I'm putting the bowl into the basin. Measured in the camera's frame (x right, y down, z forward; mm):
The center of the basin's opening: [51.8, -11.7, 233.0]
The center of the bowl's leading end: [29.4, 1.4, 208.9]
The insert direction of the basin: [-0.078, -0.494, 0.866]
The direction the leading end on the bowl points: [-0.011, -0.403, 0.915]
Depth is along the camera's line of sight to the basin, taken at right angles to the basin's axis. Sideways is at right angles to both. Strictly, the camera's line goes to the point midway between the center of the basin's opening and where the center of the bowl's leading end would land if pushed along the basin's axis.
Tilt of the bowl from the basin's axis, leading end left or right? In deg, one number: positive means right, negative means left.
1
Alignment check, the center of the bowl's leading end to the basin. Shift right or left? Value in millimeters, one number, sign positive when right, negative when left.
21.3
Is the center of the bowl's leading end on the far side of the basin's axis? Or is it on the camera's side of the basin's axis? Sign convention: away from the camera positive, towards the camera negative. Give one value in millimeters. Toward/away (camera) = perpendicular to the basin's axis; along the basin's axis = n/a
-12.0
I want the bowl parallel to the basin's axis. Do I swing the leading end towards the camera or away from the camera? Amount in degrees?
Towards, 7 degrees
